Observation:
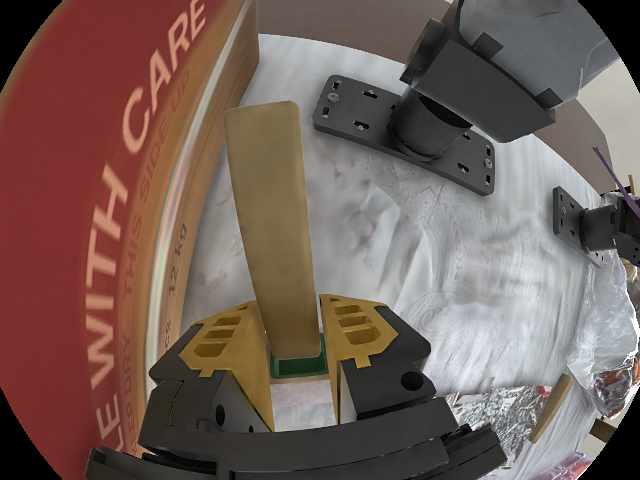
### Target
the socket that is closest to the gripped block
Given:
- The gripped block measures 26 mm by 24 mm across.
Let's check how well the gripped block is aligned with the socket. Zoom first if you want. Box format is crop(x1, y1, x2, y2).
crop(170, 180, 440, 450)
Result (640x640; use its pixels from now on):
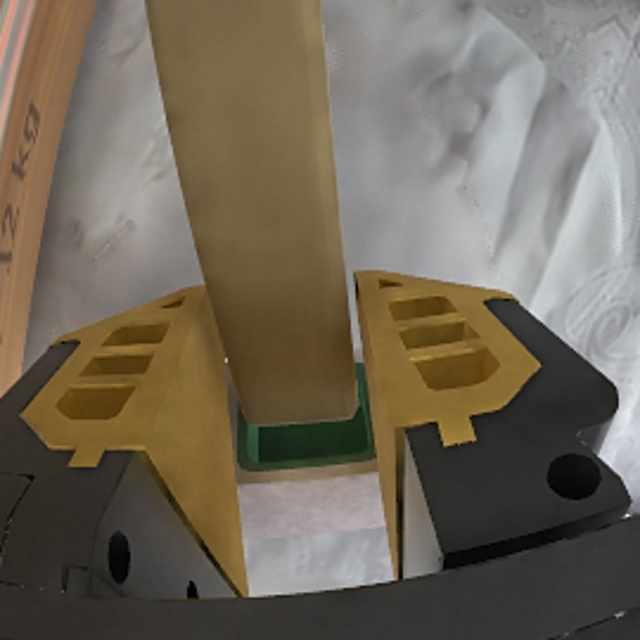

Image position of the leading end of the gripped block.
[301, 389]

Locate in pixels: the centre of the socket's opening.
[306, 414]

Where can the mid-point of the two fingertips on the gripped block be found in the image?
[286, 304]

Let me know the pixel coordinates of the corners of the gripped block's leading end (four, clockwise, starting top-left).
[252, 358], [349, 350], [357, 421], [248, 429]

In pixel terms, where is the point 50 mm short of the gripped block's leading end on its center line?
[269, 212]

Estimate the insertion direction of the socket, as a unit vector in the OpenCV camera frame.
[0.06, 0.89, 0.44]

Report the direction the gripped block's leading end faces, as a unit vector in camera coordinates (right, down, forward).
[0.07, 0.90, 0.42]

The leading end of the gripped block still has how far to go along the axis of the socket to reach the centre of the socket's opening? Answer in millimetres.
5 mm

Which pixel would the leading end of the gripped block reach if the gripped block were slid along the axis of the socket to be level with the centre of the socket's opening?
[304, 401]

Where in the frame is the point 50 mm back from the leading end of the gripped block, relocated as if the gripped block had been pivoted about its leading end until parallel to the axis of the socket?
[270, 216]

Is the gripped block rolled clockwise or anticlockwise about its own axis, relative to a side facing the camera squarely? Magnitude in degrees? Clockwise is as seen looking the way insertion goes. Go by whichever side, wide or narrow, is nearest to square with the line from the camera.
clockwise, 7°

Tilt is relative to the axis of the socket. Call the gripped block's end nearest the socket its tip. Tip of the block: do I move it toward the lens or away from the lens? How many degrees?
Away from the lens, 2°

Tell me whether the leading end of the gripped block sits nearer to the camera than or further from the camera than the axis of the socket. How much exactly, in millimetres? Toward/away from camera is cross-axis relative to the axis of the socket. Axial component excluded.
further, 4 mm

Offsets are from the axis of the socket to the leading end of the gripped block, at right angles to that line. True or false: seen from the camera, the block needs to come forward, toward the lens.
True

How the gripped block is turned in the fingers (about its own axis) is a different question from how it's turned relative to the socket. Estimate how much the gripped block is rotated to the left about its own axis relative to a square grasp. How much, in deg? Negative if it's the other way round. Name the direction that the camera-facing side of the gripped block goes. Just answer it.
2
